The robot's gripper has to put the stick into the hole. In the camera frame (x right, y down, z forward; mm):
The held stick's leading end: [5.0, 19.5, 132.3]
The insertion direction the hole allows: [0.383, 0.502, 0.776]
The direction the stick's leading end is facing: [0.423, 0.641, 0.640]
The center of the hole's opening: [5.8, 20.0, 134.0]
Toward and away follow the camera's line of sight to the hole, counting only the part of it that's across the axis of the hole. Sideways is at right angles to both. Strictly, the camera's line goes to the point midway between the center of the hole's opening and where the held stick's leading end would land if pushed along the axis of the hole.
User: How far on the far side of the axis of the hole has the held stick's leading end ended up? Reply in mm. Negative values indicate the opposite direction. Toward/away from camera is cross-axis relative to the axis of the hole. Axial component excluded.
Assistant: 0
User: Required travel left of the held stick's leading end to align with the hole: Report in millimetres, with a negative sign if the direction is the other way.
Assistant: 0
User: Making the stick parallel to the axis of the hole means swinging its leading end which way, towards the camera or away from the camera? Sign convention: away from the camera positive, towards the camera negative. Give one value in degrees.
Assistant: 11
